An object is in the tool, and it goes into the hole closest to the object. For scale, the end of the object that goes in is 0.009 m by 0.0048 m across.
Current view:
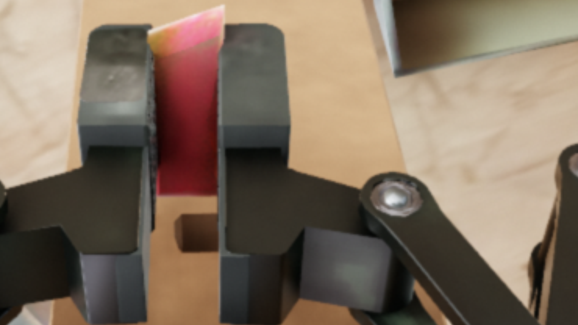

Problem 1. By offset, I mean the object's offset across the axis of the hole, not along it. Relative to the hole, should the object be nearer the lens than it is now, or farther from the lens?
Farther

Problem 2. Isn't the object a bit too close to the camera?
Yes

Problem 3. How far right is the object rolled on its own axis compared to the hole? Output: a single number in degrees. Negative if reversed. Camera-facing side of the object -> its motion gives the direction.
-2

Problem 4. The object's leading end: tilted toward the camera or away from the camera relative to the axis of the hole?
Toward
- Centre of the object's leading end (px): (188, 191)
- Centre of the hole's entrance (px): (217, 232)
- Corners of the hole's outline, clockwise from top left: (173, 214), (258, 212), (262, 251), (174, 253)
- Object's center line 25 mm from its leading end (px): (184, 28)
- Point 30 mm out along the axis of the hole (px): (218, 57)
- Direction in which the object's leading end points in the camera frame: [0.03, 0.81, 0.59]
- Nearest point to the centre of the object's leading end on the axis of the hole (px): (217, 169)
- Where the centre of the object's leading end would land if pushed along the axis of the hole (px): (189, 255)
